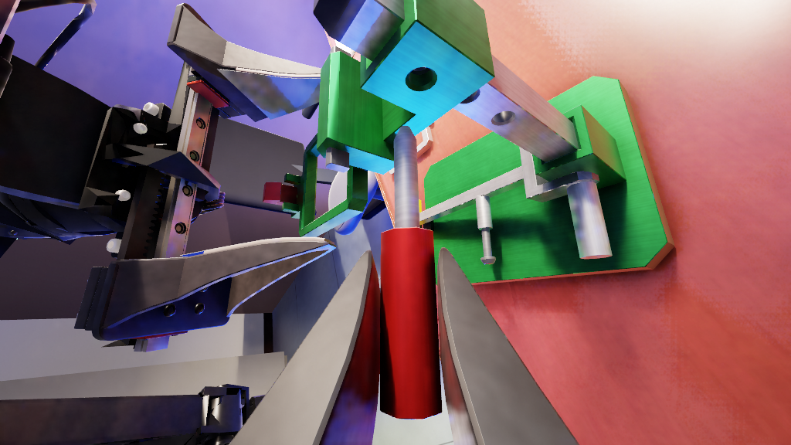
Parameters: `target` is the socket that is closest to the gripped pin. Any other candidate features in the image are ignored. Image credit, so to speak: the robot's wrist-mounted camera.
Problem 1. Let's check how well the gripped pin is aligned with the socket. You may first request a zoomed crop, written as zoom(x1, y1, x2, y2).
zoom(280, 30, 530, 280)
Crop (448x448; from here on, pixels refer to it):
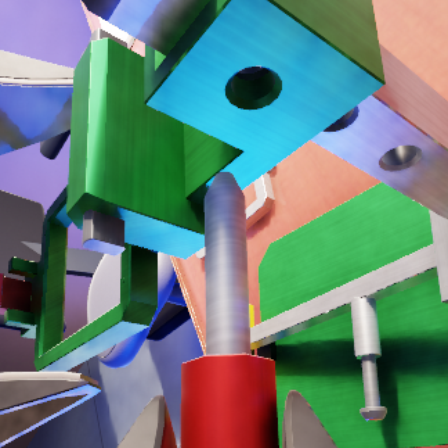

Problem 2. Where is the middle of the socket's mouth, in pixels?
(253, 88)

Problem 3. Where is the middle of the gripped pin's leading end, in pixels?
(224, 175)

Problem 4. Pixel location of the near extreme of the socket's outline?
(252, 69)

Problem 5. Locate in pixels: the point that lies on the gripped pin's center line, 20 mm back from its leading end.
(227, 301)

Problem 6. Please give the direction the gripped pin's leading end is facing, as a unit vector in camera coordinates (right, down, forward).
[-0.01, -0.96, 0.29]

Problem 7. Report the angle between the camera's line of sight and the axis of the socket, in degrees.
47°

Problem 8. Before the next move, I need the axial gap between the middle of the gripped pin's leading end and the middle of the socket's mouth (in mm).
12.8 mm

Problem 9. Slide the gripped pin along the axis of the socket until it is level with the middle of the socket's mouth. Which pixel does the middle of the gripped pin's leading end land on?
(220, 104)

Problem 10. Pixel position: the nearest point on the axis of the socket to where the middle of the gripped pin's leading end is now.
(258, 161)

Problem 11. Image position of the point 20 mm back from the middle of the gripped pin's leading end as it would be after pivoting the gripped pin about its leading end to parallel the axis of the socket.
(230, 302)

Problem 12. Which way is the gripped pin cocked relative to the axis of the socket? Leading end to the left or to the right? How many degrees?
right, 1°

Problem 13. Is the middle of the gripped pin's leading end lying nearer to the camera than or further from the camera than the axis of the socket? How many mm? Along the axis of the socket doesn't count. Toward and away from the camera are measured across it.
further, 2.5 mm

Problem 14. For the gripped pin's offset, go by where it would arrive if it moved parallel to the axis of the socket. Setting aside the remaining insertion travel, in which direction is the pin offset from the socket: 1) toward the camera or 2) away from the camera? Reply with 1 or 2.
2
